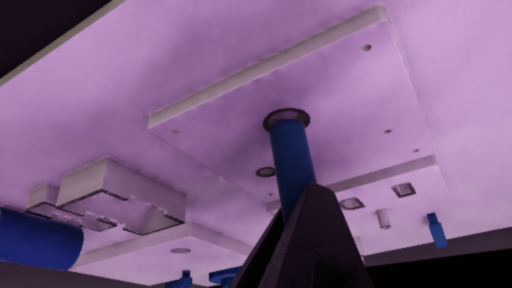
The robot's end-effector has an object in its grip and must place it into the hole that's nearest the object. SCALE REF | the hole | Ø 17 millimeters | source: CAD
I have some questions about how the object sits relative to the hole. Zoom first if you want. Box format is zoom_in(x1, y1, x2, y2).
zoom_in(210, 40, 380, 210)
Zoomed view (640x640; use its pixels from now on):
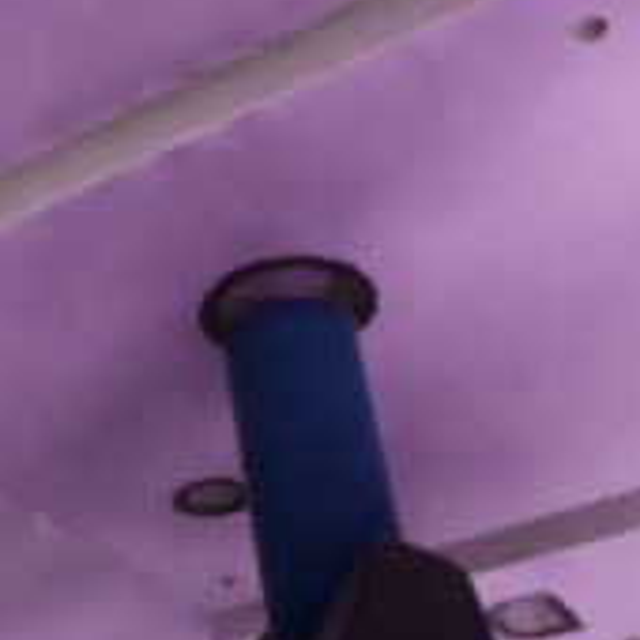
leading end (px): x=287, y=335
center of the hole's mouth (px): x=287, y=310
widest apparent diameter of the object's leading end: 136 px
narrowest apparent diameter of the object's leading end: 76 px
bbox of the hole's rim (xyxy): [217, 268, 357, 349]
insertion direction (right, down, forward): [-0.06, -0.85, 0.53]
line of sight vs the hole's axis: 55°
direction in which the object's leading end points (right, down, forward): [-0.11, -0.83, 0.54]
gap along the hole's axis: 4.8 mm
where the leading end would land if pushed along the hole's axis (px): x=283, y=302
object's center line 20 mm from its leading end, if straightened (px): x=306, y=483
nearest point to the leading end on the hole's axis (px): x=291, y=343
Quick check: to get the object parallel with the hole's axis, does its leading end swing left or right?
right
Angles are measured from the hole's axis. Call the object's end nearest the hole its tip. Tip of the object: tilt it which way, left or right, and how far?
3° to the right
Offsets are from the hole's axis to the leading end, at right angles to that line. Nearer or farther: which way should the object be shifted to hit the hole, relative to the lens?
Farther
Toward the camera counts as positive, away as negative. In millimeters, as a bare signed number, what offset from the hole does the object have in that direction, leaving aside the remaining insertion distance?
1.8
